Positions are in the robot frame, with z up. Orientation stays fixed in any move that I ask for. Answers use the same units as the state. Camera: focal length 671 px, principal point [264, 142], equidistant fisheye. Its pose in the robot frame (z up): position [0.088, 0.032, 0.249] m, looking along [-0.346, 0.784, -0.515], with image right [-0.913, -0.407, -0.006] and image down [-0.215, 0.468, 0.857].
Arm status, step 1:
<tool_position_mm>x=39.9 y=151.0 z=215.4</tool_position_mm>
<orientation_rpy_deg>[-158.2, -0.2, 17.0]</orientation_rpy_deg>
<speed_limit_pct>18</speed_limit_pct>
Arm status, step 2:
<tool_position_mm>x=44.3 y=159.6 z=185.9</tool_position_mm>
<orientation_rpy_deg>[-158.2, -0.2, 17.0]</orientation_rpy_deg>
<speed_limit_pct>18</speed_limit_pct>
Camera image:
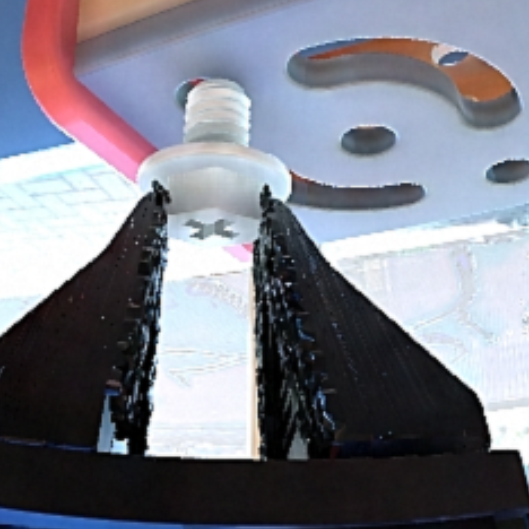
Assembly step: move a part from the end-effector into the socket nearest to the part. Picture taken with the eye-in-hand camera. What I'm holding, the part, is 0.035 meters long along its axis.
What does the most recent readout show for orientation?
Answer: [-158.2, -0.2, 17.0]
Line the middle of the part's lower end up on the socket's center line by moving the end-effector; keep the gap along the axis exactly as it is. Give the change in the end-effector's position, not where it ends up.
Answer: x=0.5 y=6.0 z=0.0
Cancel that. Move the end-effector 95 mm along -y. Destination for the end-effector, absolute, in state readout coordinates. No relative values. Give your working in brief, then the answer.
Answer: Now at x=44.3 y=159.6 z=185.9
Move by x=0.0 y=-95.0 z=0.0
x: 44.3 + 0.0 = 44.3
y: 159.6 - 95.0 = 64.6
z: 185.9 + 0.0 = 185.9
=> x=44.3 y=64.6 z=185.9
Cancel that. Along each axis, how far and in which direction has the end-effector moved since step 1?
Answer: x=4.4 y=8.6 z=-29.5
